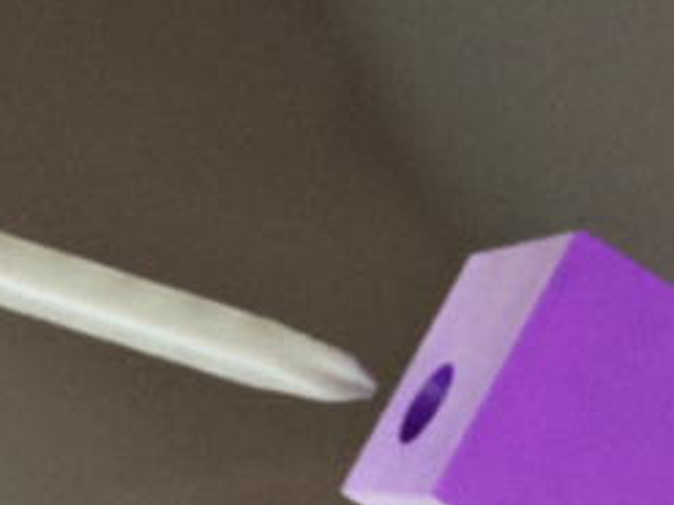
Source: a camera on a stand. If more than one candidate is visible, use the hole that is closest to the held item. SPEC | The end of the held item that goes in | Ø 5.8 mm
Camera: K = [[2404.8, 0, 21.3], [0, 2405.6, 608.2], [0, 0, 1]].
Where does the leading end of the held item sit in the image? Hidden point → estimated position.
[373, 389]
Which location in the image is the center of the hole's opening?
[426, 403]
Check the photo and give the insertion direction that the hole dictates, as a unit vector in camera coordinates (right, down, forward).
[0.86, 0.48, 0.18]
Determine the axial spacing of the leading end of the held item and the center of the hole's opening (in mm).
2 mm
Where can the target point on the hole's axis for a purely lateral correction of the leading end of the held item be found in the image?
[404, 390]
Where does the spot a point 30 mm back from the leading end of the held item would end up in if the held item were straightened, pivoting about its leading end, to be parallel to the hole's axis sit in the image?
[79, 212]
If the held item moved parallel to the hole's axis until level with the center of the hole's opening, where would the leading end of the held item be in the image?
[394, 402]
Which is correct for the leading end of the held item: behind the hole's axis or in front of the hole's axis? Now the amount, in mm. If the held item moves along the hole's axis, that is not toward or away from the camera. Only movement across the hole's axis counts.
behind, 9 mm
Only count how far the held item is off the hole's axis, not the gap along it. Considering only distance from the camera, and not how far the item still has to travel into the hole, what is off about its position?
It is too far from the camera
